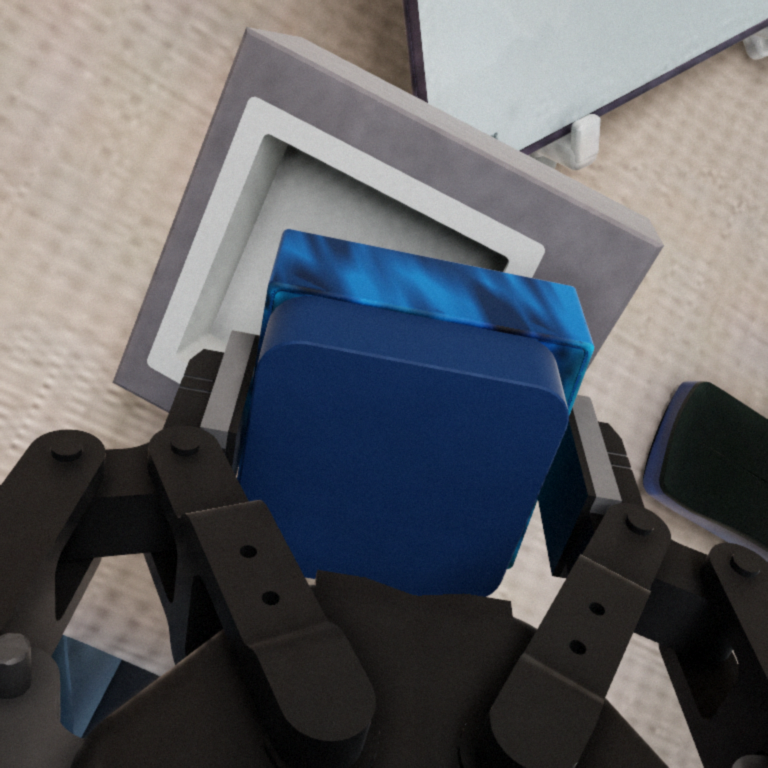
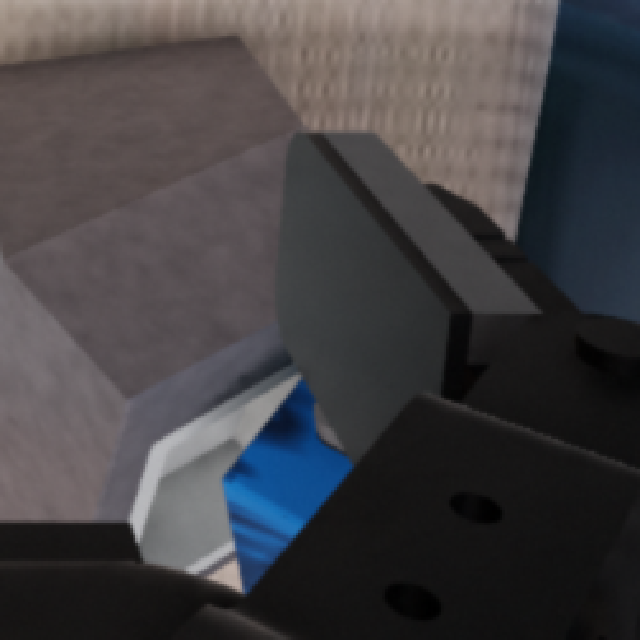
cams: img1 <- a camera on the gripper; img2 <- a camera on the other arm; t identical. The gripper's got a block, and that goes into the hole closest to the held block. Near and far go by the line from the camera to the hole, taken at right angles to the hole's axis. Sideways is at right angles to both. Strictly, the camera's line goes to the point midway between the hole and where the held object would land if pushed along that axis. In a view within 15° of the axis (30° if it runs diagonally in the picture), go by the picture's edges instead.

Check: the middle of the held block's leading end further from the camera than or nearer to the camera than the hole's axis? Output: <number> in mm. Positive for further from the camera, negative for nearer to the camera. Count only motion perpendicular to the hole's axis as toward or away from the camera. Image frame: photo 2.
-19.0

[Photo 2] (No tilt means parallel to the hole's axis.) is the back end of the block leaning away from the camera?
no

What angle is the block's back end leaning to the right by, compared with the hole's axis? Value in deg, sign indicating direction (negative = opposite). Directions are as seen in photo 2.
+18

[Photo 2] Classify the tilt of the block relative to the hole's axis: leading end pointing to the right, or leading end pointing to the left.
left

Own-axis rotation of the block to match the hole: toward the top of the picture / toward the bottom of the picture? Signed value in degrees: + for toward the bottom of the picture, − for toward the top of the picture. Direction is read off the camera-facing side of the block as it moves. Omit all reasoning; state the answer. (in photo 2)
-12

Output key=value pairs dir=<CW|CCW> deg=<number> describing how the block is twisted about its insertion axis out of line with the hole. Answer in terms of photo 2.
dir=CCW deg=12
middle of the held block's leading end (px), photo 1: [404, 378]
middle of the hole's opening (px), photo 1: [336, 316]
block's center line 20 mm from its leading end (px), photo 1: [404, 430]
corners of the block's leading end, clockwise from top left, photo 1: [283, 224], [589, 288], [502, 501], [245, 455]
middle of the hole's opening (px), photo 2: [241, 473]
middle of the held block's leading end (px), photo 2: [314, 471]
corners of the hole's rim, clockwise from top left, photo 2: [170, 443], [368, 333], [299, 499], [116, 611]
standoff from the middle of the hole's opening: 17.6 mm
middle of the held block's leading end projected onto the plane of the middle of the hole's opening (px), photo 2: [261, 416]
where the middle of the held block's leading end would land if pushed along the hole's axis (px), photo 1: [417, 357]

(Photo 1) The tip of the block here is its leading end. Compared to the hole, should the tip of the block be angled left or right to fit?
Right.

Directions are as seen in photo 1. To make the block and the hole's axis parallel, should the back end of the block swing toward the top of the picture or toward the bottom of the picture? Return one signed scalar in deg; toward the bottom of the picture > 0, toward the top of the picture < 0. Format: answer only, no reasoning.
-16
